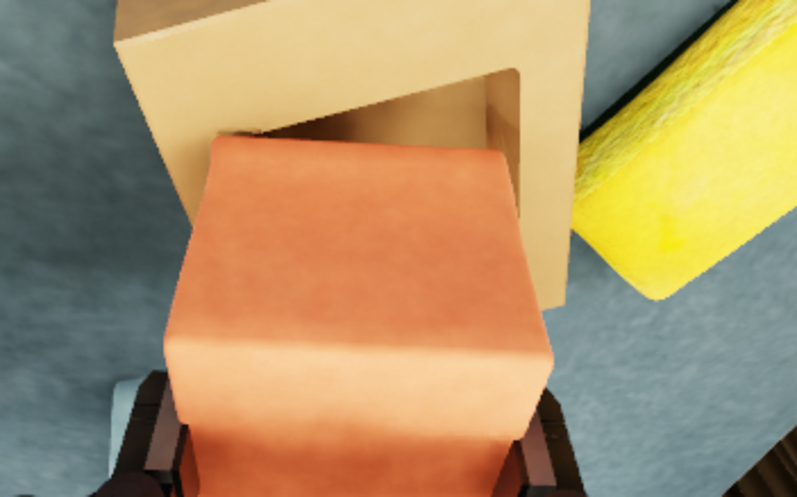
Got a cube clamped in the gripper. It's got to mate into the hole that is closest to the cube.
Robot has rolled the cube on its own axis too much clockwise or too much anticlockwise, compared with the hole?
clockwise

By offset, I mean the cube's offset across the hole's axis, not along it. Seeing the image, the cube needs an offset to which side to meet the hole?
The right

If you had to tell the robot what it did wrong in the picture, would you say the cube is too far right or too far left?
I'd say it's too far left.

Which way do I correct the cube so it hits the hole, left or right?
right

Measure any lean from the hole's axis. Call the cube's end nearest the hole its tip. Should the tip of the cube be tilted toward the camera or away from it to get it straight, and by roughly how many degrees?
Toward the camera, 3°

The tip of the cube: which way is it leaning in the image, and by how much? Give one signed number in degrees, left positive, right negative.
-9°

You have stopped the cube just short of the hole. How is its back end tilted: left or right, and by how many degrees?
Left, 9°
